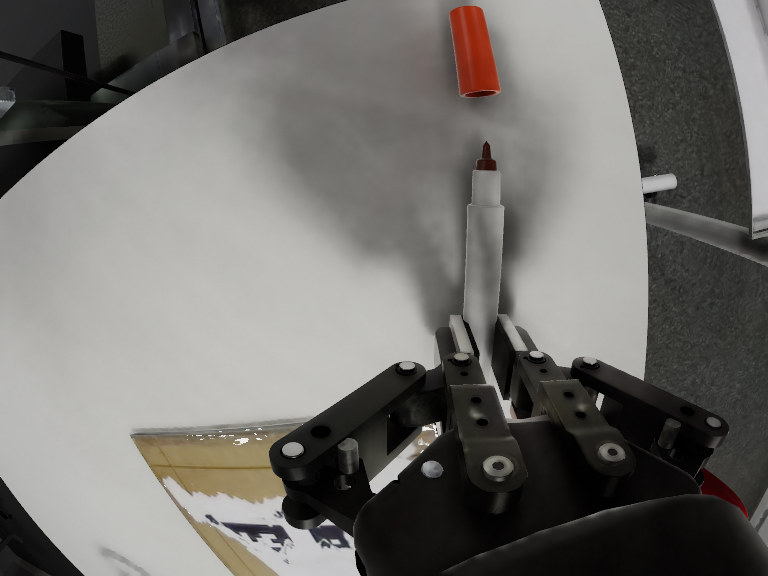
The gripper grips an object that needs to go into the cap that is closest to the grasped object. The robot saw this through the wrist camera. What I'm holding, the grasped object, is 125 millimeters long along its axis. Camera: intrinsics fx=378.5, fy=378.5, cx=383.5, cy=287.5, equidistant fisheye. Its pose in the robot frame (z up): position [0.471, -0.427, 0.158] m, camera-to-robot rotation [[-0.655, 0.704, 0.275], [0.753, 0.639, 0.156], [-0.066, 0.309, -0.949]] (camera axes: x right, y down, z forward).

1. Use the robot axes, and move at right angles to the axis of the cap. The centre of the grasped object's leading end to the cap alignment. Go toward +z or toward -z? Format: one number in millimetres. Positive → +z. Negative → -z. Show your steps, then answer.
Move to the right ≈ 0.2 mm, along [-0.74, 0.64, 0.21]
Move away from the viewer ≈ -1.8 mm, along [-0.16, 0.13, -0.98]
z: 0.2 × 0.21 + -1.8 × -0.98 = 1.8 mm
Answer: 1.8
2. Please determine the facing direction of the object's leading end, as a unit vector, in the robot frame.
[-0.74, -0.67, 0.00]
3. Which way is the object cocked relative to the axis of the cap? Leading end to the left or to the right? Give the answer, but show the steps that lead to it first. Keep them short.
Leading end at [486, 140]
50 mm back along its center line: [483, 262]
If it were straight, that would be at [497, 261]
The difference has a component of 14.1 px to the left
At about 2.37 px/mm, that's 14.1 / 2.37 = 5.9 mm
Its back end leans asin(5.9 / 50) = 7° that way, so its leading end points to the right
Answer: right
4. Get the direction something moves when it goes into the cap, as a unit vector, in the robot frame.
[-0.65, -0.76, 0.00]
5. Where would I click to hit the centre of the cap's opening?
[480, 94]
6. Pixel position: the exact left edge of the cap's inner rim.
[465, 95]
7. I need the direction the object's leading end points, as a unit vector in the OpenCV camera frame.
[-0.02, -0.95, -0.30]
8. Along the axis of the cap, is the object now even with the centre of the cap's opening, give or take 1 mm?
no
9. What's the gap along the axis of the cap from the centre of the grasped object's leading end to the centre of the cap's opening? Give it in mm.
18.9 mm
